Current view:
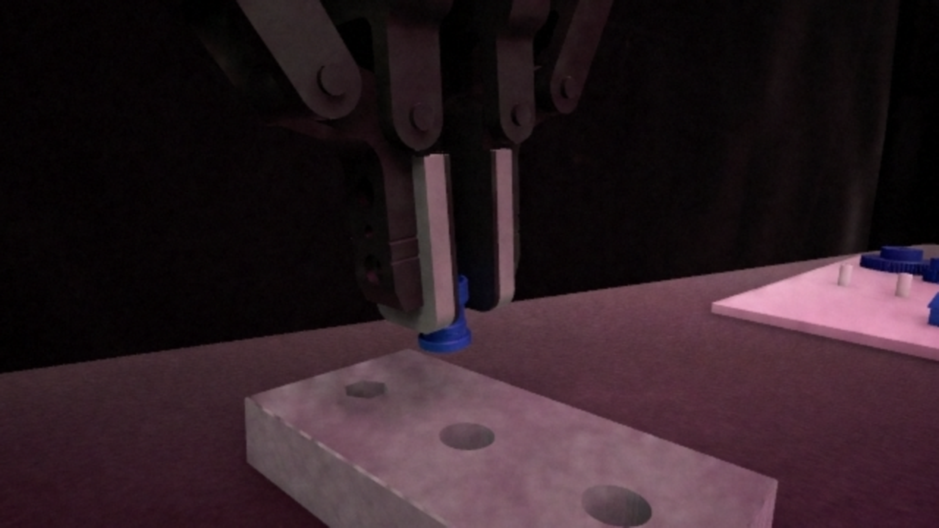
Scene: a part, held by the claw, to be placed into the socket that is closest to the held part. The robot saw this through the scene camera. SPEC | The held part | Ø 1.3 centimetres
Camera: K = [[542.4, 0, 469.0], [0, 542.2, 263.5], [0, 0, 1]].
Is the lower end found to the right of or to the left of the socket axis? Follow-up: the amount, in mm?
Left, 6 mm
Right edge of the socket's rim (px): [494, 436]
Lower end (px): [445, 342]
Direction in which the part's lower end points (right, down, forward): [0.06, 0.97, 0.24]
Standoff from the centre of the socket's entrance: 26 mm
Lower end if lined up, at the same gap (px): [470, 340]
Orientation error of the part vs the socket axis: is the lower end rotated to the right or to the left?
Right
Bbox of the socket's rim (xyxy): [438, 422, 494, 450]
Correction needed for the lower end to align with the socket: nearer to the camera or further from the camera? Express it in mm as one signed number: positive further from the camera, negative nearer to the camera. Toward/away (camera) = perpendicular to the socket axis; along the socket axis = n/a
3
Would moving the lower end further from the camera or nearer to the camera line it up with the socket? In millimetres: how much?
Further, 3 mm
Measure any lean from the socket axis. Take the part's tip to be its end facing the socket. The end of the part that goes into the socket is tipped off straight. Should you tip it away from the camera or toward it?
toward
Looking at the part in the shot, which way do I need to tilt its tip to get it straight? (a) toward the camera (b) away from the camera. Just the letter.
a
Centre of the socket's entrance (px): [466, 435]
